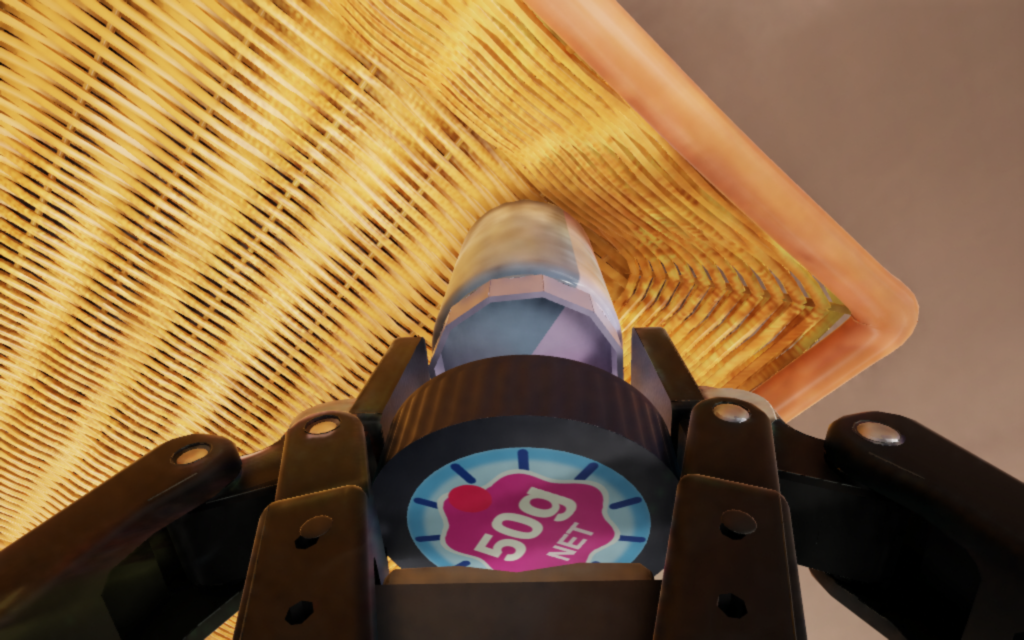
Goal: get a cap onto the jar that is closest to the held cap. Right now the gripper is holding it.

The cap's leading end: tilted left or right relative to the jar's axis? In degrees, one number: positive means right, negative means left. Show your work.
Leading end at [527, 463]
10 mm back along its center line: [526, 511]
If it were straight, that would be at [527, 505]
The difference has a component of 0.8 px left
At about 5.98 px/mm, that's 0.8 / 5.98 = 0.1 mm
Its back end leans asin(0.1 / 10) = 1° that way, so its leading end points right
=> 1

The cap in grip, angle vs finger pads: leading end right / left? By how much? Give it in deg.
1 degree right

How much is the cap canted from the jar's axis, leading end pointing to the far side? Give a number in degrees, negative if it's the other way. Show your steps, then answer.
Leading end at [527, 463]
10 mm back along its center line: [526, 511]
If it were straight, that would be at [527, 505]
The difference has a component of 5.7 px to the far side
At about 4.33 px/mm, that's 5.7 / 4.33 = 1.3 mm
Its back end leans asin(1.3 / 10) = 7° that way, so its leading end points to the near side
=> -7

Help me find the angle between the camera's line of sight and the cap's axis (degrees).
50

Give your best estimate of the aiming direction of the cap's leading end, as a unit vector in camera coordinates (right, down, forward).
[0.04, -0.56, 0.82]

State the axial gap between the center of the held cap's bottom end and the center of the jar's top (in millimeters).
26.9

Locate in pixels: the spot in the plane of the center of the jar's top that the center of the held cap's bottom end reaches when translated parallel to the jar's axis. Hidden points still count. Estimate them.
[527, 382]

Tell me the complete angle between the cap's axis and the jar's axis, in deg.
8
